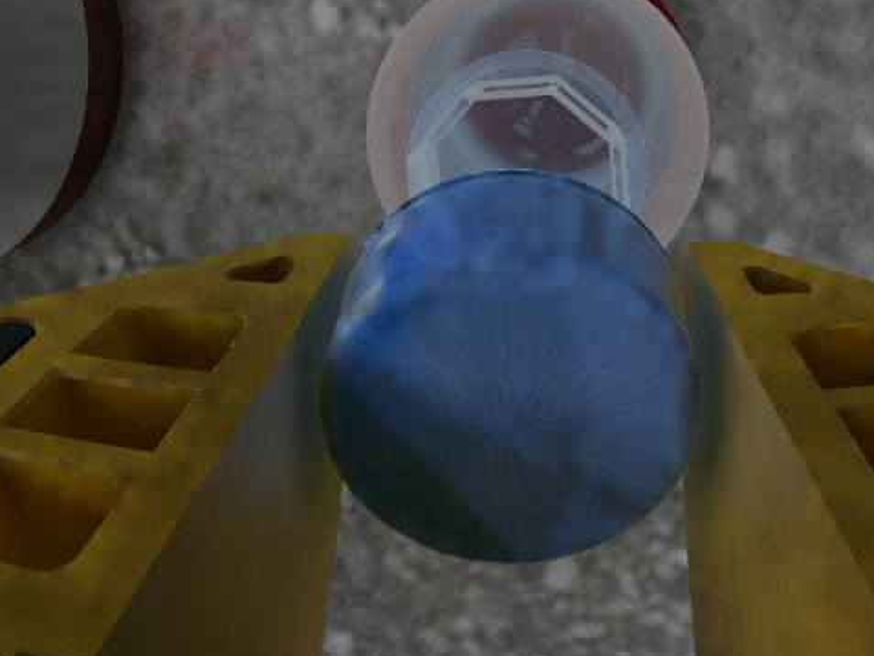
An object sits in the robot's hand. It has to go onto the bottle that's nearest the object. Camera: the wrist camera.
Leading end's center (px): (512, 322)
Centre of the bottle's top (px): (518, 195)
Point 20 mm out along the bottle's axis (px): (505, 232)
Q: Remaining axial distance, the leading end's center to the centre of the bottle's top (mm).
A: Hard to tell from nearly end-on: about 14 to 26 mm. A look from the side would help.
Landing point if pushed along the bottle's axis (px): (522, 276)
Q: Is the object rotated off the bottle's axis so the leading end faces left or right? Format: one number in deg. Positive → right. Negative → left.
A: -3
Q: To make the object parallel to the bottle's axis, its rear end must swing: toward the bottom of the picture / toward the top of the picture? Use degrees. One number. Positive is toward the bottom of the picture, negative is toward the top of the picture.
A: -10
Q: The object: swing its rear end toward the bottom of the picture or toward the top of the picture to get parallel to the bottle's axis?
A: Up
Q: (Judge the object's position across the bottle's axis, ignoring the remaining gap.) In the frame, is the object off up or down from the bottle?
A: down
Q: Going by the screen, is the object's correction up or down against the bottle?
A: The correction is up on the screen.
